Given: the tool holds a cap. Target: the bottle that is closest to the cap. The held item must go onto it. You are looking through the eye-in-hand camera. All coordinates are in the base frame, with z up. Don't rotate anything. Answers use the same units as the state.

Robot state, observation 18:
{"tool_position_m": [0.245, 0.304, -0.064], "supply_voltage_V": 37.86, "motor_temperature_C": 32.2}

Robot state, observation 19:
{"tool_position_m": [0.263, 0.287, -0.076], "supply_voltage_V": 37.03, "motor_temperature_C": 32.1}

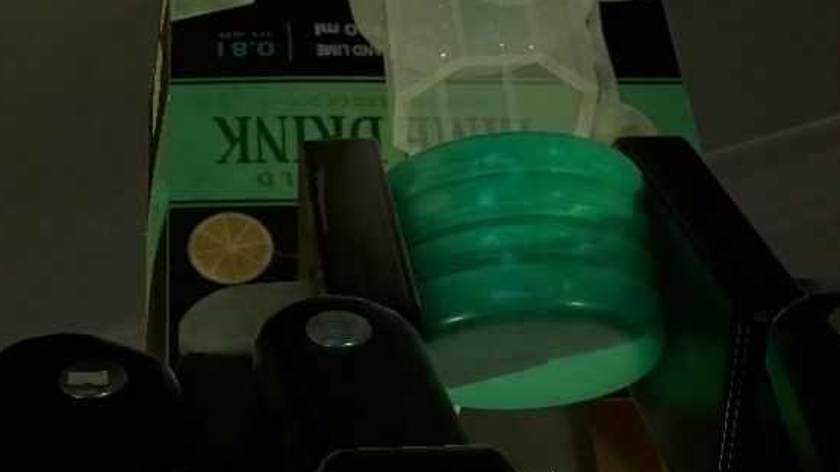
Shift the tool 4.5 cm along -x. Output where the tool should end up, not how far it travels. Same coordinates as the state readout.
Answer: [0.218, 0.287, -0.076]
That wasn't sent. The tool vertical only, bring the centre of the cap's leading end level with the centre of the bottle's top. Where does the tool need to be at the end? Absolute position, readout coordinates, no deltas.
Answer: [0.263, 0.287, -0.082]
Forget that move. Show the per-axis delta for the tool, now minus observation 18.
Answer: [0.018, -0.017, -0.012]
